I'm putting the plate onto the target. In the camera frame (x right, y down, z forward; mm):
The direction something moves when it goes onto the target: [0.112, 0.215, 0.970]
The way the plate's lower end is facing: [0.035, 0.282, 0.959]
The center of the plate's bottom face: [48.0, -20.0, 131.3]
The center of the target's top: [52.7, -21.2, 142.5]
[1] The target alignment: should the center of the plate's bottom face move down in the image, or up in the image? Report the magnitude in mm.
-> Up, 3.6 mm

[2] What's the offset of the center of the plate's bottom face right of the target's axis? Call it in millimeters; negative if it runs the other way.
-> -3.5

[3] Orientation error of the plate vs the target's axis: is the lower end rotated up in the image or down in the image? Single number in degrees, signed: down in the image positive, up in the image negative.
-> 4

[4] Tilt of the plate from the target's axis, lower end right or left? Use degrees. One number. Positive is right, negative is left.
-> -4
